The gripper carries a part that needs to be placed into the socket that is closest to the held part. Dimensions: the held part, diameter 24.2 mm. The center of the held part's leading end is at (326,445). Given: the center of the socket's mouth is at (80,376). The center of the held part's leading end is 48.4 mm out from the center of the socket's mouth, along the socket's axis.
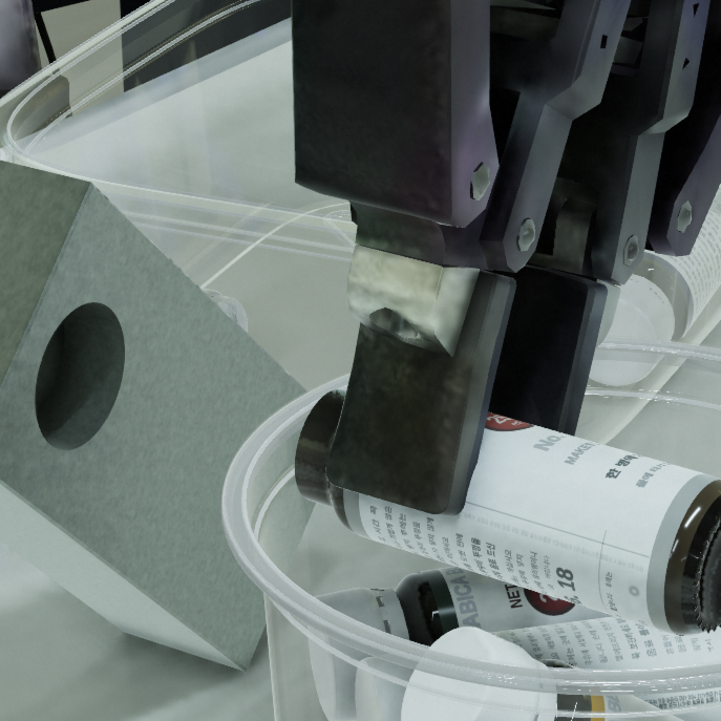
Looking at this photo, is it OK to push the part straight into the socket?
Not yet. Move the part 0.5 mm away from the camera. Then push it straight in.
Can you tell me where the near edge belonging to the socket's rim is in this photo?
(40,365)
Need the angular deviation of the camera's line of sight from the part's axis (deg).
61°
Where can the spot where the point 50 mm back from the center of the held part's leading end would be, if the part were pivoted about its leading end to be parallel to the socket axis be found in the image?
(607,523)
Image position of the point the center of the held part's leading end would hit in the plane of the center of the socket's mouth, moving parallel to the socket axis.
(79,376)
